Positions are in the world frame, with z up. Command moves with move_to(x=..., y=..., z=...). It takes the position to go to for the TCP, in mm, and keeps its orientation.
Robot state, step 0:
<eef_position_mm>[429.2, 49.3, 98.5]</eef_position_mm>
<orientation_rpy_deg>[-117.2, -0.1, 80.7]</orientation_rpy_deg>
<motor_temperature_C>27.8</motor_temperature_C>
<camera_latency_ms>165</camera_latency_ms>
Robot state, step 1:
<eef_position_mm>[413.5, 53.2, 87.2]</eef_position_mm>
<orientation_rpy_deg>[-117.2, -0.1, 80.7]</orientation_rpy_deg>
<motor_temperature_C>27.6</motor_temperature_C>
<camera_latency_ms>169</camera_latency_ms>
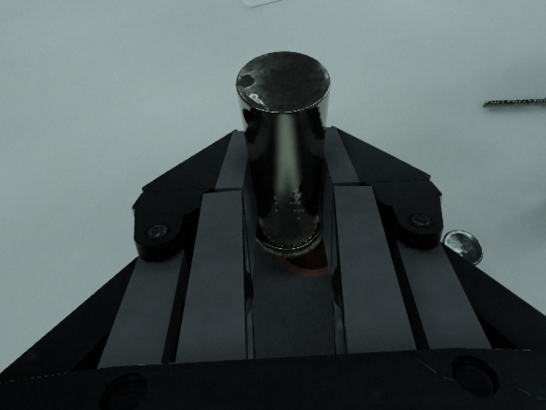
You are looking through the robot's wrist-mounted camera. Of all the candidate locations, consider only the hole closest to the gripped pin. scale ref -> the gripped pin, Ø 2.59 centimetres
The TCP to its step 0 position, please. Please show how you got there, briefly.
Now at [413.5, 53.2, 87.2]
Move by [15.7, -3.9, 11.3]
x: 413.5 + 15.7 = 429.2
y: 53.2 - 3.9 = 49.3
z: 87.2 + 11.3 = 98.5
Answer: move_to(x=429.2, y=49.3, z=98.5)
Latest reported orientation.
[-117.2, -0.1, 80.7]
